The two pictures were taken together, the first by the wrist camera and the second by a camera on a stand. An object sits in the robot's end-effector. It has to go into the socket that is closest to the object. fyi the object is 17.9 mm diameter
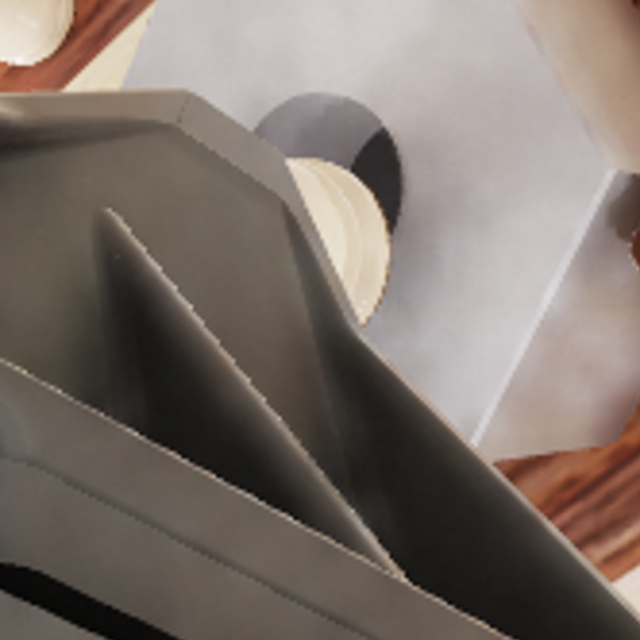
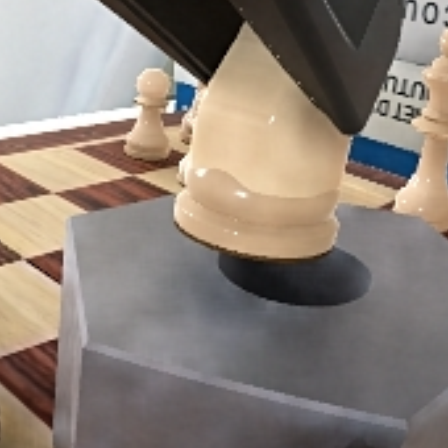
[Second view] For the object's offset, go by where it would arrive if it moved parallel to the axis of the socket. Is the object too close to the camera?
Yes.
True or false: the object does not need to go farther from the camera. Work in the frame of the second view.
False
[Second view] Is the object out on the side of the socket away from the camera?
No
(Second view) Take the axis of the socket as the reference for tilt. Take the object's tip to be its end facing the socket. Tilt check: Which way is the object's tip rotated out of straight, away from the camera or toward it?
The tip is rotated 4.6° toward the camera.
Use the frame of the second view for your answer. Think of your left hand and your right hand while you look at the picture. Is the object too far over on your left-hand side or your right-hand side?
It's too far over on the left-hand side.
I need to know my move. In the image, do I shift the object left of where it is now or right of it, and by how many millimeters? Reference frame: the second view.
Right of it, 5 mm
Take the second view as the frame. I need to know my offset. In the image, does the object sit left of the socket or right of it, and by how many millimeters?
Left of it, 5 mm
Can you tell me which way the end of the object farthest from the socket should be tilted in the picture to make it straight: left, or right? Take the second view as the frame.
Left
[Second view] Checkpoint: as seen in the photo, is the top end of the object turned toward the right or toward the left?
right
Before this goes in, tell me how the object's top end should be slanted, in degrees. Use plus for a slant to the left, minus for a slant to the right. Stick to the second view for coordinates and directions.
+2.0°
